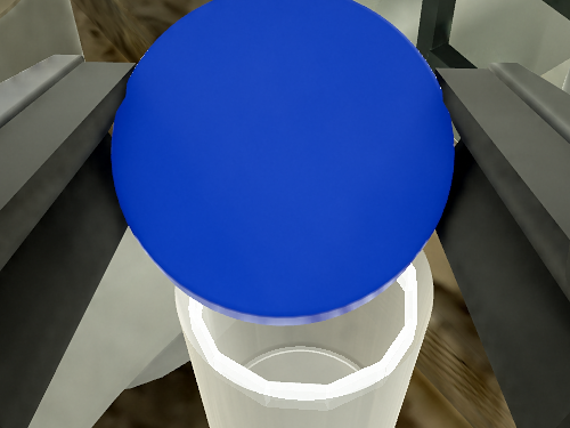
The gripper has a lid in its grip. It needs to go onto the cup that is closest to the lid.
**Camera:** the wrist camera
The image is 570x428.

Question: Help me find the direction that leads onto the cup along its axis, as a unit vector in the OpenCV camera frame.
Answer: [0.01, 0.58, 0.81]

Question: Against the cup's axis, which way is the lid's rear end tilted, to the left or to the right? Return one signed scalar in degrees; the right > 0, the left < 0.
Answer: 0

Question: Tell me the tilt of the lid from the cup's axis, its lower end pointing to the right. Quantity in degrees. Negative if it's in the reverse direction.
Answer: 0

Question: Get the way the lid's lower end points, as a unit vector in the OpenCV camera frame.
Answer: [0.00, 0.17, 0.99]

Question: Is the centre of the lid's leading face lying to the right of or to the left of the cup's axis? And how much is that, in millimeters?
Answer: 3.4 mm left

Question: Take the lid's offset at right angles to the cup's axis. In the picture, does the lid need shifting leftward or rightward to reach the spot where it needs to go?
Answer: It needs shifting rightward.

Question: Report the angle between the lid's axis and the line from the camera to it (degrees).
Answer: 15

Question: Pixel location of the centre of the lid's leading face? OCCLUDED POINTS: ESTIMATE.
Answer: (282, 165)

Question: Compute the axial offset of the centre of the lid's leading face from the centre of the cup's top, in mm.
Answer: 31.9

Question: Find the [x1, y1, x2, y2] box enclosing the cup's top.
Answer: [189, 200, 417, 391]

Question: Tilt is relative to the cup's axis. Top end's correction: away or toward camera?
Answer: away

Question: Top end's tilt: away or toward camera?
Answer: toward

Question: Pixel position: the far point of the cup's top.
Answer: (303, 199)

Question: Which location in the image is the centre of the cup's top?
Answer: (303, 289)

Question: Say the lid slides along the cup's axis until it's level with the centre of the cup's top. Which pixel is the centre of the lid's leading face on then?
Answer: (284, 288)

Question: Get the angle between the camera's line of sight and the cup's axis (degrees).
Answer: 33

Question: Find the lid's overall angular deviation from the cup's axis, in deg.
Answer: 26
